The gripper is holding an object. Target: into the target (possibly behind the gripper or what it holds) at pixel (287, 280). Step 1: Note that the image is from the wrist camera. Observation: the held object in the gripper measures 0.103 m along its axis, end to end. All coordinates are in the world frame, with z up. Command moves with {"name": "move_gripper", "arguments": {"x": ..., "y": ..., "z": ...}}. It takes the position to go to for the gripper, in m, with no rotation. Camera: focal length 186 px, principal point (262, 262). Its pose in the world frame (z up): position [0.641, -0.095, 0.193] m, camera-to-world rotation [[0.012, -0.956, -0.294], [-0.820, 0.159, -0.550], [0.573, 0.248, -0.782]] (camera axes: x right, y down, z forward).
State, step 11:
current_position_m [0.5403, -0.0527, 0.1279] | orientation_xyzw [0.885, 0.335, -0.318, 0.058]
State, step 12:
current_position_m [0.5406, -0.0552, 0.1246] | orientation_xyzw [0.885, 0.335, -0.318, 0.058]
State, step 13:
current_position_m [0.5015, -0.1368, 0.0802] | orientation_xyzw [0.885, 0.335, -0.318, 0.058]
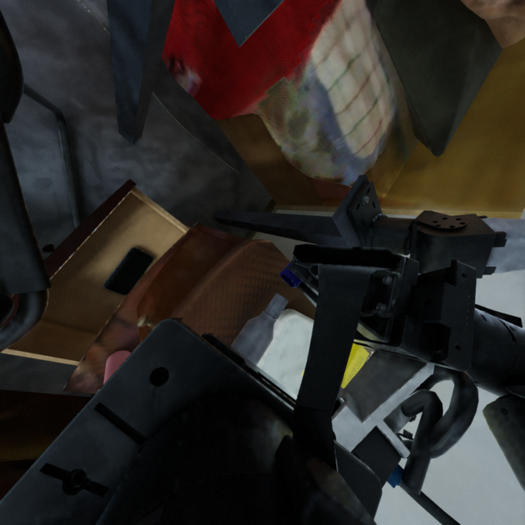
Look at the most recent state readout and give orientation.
[0.885, 0.335, -0.318, 0.058]
